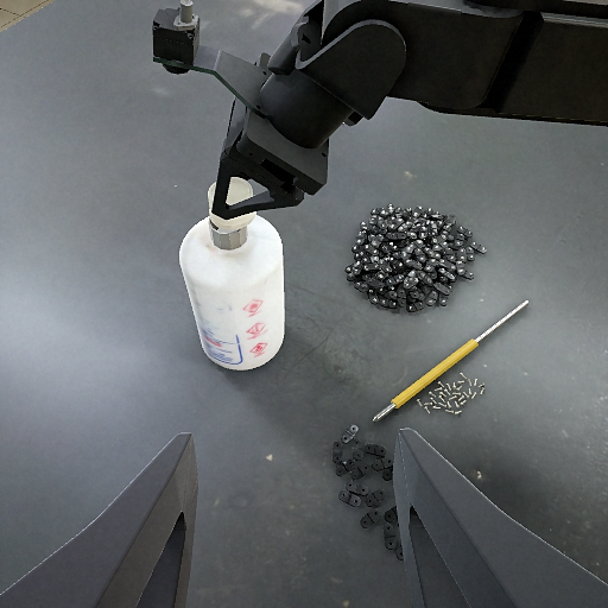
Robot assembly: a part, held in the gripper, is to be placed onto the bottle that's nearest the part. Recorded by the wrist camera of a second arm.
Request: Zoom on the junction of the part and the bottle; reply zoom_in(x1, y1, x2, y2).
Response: zoom_in(180, 150, 300, 270)
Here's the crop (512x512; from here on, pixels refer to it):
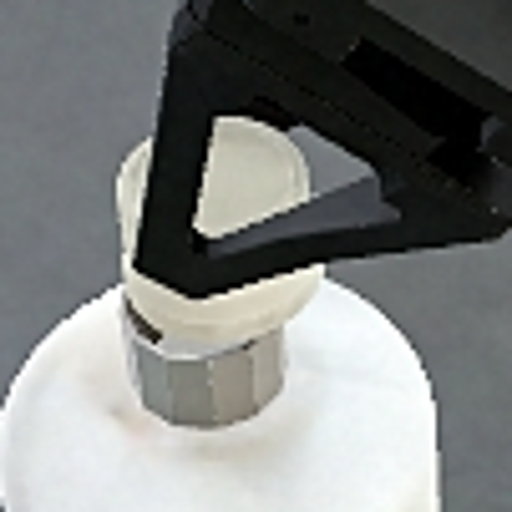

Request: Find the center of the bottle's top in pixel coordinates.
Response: [200, 301]

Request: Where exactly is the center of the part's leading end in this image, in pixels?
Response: [226, 272]

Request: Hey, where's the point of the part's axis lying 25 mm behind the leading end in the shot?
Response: [213, 178]

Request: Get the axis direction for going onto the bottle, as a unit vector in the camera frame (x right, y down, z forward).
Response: [-0.02, 0.58, 0.82]

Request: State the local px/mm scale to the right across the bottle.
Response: 5.0

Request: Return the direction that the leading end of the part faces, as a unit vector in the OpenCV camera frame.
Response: [-0.01, 0.59, 0.81]

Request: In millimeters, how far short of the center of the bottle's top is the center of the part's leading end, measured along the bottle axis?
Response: 2.2 mm

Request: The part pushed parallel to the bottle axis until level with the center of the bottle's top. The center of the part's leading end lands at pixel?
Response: [227, 280]

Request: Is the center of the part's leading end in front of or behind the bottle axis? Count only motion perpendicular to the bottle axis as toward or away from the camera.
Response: Behind
